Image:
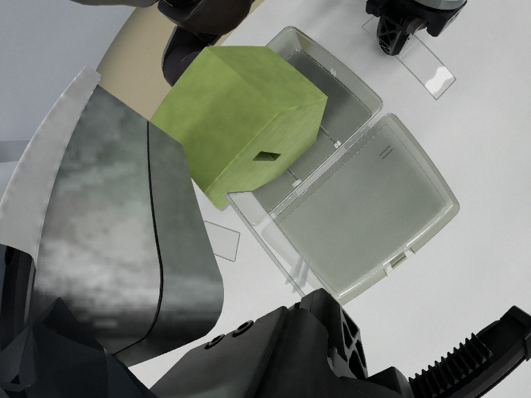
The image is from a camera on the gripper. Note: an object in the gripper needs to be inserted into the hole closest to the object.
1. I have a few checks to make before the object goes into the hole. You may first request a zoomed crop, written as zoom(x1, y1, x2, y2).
zoom(120, 50, 420, 350)
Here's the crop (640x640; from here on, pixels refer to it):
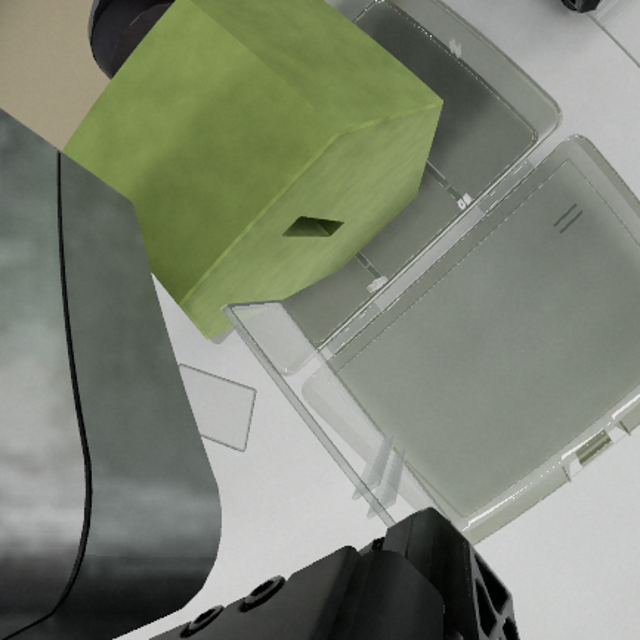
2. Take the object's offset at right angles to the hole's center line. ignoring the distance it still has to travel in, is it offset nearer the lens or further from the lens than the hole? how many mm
nearer the lens, 15 mm
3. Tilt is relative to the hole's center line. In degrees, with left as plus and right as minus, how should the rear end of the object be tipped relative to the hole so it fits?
-4.3°
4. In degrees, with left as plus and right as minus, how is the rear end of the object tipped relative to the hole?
+4.3°
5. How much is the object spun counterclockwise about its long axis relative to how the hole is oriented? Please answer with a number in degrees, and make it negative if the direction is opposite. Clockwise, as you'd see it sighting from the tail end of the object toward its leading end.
-6.2
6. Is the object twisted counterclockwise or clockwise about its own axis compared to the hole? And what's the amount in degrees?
clockwise, 6.2°
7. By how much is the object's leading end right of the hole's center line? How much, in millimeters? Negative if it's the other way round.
-27
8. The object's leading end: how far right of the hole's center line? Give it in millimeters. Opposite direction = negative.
-27
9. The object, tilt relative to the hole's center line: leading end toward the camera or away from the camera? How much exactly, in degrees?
away, 0.6°
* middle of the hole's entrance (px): (317, 228)
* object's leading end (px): (254, 303)
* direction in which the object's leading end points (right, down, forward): [-0.60, -0.79, 0.11]
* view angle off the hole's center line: 77.2°
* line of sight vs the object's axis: 78.8°
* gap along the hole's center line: 7 mm
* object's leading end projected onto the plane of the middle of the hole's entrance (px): (236, 283)
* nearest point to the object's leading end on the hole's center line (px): (334, 245)
